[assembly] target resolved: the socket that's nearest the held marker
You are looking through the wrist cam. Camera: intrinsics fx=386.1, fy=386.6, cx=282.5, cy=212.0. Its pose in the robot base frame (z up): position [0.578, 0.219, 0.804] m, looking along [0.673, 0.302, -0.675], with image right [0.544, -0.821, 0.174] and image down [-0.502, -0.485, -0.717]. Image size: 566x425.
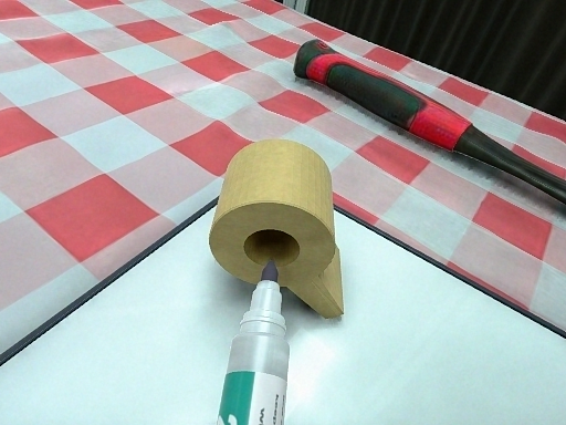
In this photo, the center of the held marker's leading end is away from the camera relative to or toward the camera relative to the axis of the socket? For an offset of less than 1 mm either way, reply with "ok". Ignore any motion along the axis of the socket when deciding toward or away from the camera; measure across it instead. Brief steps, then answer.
Leading end at (271, 260), socket at (271, 249)
Gap along the axis ≈ 4.8 mm
Pushed straight in, it lands at (272, 249)
Its miss has a component of 0.2 px away from the camera
Scale that way ≈ 2.05 px/mm
Offset = 0.2 / 2.05 = 0.1 mm
Answer: ok
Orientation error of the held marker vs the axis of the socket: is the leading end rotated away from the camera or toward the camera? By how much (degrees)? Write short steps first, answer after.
Leading end at (271, 260)
30 mm back along its center line: (259, 356)
If it were straight, that would be at (262, 349)
The difference has a component of 9.1 px away from the camera
At about 1.82 px/mm, that's 9.1 / 1.82 = 5.0 mm
Its tail end leans asin(5.0 / 30) = 10° that way, so its leading end points toward the camera
Answer: 10 deg toward
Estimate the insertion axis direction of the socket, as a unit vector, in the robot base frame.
[0.86, 0.51, 0.00]
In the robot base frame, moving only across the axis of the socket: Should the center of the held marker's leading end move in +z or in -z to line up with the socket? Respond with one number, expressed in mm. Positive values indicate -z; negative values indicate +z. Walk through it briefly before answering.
Move right ≈ -0.4 mm, along [0.50, -0.86, 0.09]
Move away from the camera ≈ -0.1 mm, along [0.05, -0.08, -1.00]
z: -0.4 × 0.09 + -0.1 × -1.0 = 0.1 mm
Answer: -0.1
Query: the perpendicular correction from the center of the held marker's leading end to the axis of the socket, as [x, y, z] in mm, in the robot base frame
[-0.2, 0.3, 0.1]
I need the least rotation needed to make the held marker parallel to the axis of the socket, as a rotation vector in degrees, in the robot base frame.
[-5, 8, 1]
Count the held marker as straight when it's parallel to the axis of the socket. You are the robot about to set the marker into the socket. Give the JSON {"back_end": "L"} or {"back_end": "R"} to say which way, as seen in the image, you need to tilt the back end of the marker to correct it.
{"back_end": "R"}
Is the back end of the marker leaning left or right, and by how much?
Left, 2°
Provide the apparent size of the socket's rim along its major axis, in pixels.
56
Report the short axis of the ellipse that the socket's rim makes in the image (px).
38
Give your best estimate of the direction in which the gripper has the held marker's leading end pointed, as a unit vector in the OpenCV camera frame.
[0.09, -0.79, 0.61]
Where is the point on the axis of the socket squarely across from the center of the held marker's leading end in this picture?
(270, 260)
